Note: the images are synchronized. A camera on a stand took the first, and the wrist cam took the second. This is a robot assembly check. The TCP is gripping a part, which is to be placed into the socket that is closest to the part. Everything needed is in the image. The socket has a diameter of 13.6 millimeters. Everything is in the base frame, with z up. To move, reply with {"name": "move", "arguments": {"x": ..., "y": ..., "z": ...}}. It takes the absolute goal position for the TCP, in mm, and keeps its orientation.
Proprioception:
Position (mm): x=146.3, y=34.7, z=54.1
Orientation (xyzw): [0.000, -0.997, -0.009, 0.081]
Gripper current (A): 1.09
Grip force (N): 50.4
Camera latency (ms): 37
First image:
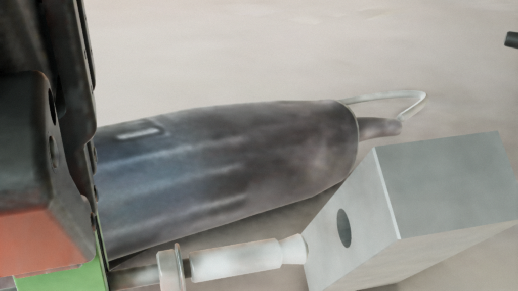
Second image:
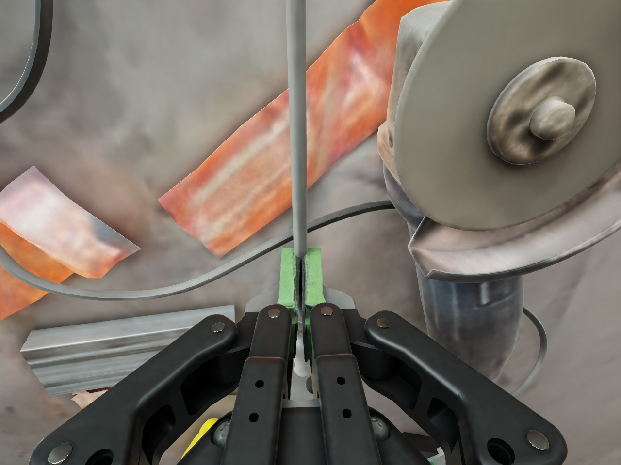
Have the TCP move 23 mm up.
{"name": "move", "arguments": {"x": 146.3, "y": 34.7, "z": 77.1}}

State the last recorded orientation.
[0.000, -0.997, -0.009, 0.081]
